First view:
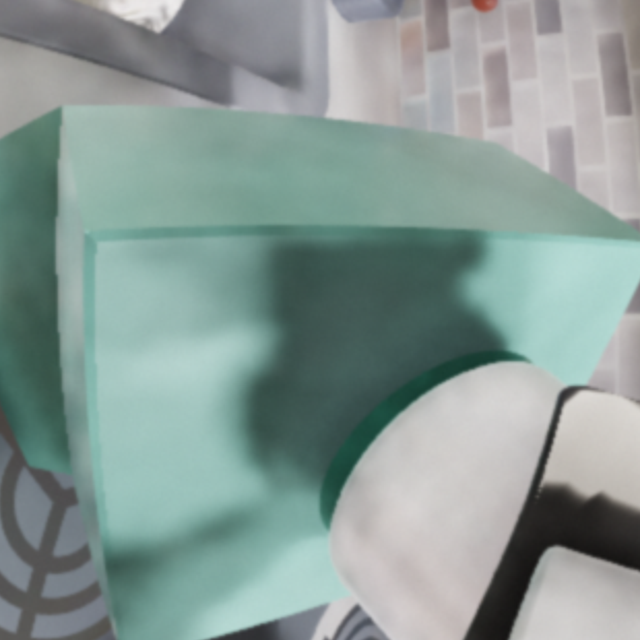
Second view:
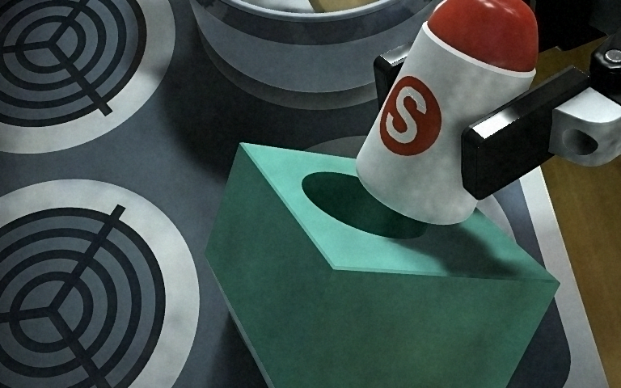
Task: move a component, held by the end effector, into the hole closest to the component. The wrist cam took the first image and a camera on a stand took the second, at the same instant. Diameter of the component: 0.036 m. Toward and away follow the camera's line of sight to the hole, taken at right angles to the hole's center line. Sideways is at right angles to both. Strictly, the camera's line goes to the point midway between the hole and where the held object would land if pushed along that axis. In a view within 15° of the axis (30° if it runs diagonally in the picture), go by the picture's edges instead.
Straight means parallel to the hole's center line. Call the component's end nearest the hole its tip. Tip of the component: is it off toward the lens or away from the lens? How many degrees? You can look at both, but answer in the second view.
Away from the lens, 6°
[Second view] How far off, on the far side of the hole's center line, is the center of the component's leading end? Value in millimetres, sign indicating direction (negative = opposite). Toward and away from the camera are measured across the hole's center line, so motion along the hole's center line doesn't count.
-1.0
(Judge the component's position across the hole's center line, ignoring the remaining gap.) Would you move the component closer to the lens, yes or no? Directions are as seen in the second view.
No
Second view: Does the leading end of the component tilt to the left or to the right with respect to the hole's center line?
Left
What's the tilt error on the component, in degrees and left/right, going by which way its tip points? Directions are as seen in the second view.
2° left
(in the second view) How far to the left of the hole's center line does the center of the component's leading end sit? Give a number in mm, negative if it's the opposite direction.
-11.0
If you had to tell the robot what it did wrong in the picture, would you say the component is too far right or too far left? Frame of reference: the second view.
I'd say it's too far right.
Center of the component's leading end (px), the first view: (448, 480)
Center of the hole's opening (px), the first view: (439, 458)
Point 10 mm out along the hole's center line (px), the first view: (478, 507)
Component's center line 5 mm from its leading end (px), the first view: (474, 505)
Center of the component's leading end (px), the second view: (411, 190)
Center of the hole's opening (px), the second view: (364, 203)
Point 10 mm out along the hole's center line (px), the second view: (376, 173)
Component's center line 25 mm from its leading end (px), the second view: (447, 114)
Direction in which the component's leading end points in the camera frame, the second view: [-0.33, 0.82, 0.48]
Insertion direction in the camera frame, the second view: [-0.32, 0.87, 0.38]
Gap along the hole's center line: 9.5 mm
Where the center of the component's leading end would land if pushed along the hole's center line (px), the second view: (399, 218)
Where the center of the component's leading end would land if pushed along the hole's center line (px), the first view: (409, 429)
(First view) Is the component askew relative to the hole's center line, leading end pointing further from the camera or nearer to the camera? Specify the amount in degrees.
Further, 3 degrees
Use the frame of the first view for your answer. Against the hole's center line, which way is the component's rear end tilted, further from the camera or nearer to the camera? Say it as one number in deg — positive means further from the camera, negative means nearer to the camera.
-3
